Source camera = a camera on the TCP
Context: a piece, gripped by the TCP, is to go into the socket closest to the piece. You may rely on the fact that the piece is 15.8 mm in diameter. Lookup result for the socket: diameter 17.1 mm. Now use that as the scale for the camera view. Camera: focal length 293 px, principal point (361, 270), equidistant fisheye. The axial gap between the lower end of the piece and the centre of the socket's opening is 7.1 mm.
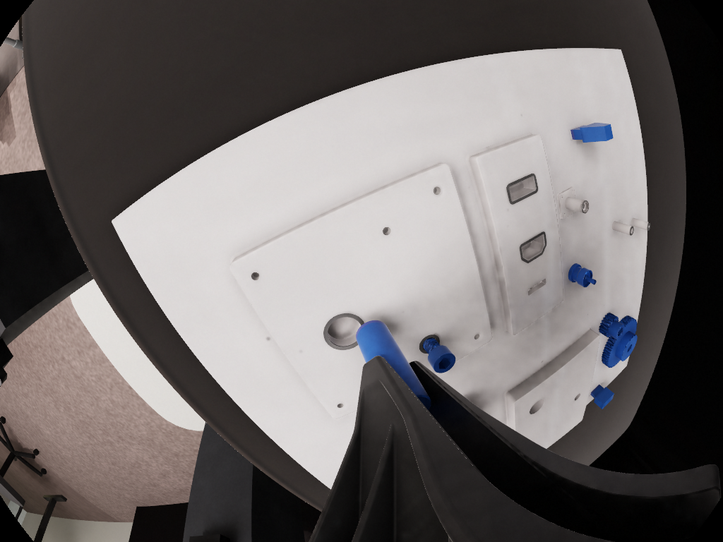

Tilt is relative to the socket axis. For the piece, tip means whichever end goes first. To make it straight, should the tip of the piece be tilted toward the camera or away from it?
The tip should be tilted 4.8° away from the camera.
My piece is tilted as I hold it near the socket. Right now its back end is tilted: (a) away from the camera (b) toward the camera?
a
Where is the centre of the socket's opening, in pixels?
(344, 332)
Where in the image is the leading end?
(371, 333)
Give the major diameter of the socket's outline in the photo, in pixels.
35
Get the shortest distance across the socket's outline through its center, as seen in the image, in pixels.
29
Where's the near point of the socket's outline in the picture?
(339, 318)
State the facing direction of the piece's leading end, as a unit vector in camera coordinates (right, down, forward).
[-0.25, -0.39, 0.88]
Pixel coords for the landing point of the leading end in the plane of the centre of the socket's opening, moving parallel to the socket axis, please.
(368, 326)
